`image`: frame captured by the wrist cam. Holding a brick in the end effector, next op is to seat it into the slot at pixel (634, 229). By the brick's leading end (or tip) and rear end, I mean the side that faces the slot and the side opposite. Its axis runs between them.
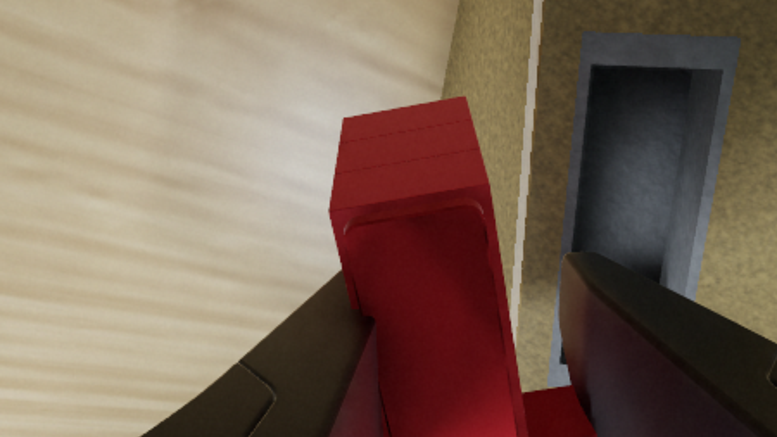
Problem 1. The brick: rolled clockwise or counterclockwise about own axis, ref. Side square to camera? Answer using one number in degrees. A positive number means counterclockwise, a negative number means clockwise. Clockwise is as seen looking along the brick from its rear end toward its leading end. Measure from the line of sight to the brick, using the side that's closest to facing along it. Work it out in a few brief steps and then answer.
Across its leading end, its midline runs from [378, 279] to [492, 260]
Square to the camera, that would run from [378, 275] to [492, 264]
So it's rolled about 4° counterclockwise
Final answer: 4
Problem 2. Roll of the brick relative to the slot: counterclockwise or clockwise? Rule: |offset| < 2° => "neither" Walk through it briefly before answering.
Across its leading end, its midline runs from [378, 279] to [492, 260]
Matched to the slot, that would run from [377, 270] to [492, 270]
So it's rolled about 11° counterclockwise
Final answer: counterclockwise
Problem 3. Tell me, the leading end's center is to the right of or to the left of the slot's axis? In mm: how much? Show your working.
Leading end at [435, 270], slot at [634, 229]
Gap along the axis ≈ 16.1 mm
Pushed straight in, it lands at [443, 222]
Its miss has a component of 190.0 px left
Scale that way ≈ 6.63 px/mm
Offset = 190.0 / 6.63 = 28.7 mm
Final answer: 28.7 mm left
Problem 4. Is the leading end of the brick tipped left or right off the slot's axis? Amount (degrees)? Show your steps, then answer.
Leading end at [435, 270]
30 mm back along its center line: [448, 404]
If it were straight, that would be at [412, 401]
The difference has a component of 34.9 px right
At about 9.3 px/mm, that's 34.9 / 9.3 = 3.8 mm
Its rear end leans asin(3.8 / 30) = 7° that way, so its leading end points left
Final answer: 7° left
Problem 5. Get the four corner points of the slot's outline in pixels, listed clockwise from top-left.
[591, 64], [723, 69], [671, 372], [559, 364]
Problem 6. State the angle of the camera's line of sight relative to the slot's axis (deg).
26
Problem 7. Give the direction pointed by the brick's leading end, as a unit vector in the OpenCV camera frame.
[-0.01, -0.42, 0.91]
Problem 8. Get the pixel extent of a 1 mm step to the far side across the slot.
6.0
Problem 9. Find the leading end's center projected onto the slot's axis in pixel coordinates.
[649, 280]
